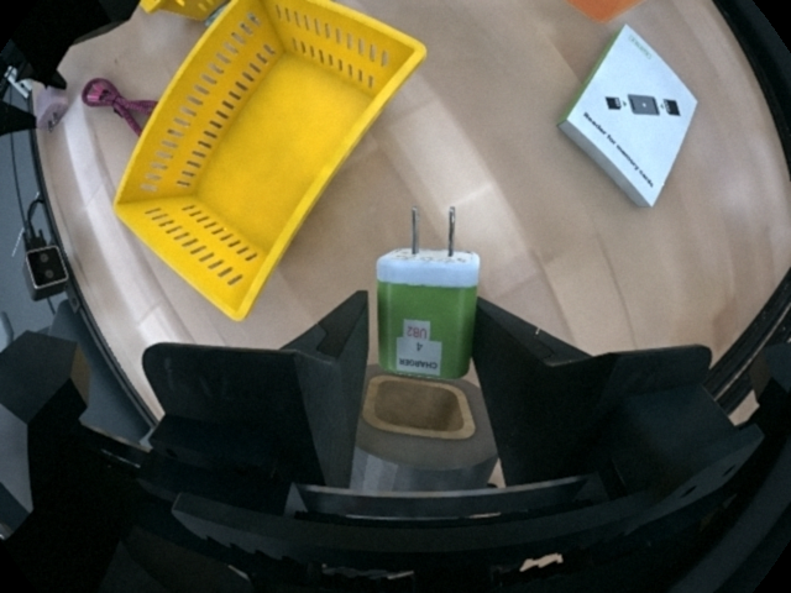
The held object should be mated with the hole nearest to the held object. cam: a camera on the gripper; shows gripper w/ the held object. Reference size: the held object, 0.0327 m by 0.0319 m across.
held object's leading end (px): (427, 358)
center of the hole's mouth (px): (418, 403)
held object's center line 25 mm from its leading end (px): (430, 295)
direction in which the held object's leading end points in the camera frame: [0.00, 0.96, 0.28]
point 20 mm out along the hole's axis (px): (428, 360)
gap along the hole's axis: 2.1 cm
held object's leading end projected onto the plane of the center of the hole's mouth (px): (417, 404)
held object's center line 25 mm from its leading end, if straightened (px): (440, 295)
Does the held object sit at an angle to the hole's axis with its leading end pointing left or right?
right
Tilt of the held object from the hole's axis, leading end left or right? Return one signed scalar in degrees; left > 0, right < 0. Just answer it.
-8
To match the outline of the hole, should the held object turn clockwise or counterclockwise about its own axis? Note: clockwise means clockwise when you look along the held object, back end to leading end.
counterclockwise
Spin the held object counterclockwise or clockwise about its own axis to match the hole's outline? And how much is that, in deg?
counterclockwise, 13 degrees
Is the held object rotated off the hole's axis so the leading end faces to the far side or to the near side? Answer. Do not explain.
far side
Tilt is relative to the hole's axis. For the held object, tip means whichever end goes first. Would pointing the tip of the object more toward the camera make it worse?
No
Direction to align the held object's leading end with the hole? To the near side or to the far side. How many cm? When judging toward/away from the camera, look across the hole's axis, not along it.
0.0 cm
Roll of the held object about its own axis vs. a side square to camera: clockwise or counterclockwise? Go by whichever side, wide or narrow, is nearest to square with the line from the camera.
clockwise
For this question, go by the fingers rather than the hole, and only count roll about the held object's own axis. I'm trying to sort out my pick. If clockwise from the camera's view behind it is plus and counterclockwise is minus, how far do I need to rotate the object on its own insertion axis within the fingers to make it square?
-14°
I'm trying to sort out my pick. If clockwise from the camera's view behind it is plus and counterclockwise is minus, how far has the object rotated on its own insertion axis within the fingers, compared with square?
14°
